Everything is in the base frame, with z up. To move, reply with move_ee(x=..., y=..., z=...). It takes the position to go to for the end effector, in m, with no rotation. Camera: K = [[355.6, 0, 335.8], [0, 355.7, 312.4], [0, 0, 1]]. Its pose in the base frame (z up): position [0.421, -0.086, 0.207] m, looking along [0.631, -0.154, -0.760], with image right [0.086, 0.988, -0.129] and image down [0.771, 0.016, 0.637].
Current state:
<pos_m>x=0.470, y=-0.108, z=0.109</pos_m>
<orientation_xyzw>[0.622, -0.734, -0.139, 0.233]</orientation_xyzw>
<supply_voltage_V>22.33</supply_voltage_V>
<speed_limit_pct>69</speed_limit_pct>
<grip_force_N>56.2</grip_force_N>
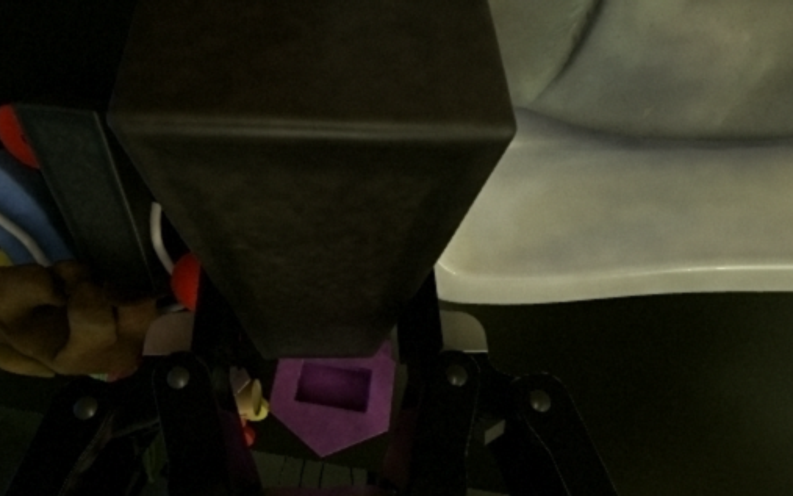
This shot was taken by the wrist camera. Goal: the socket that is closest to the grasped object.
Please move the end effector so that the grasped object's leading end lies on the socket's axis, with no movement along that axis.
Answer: move_ee(x=0.475, y=-0.097, z=0.114)
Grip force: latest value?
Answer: 56.2 N
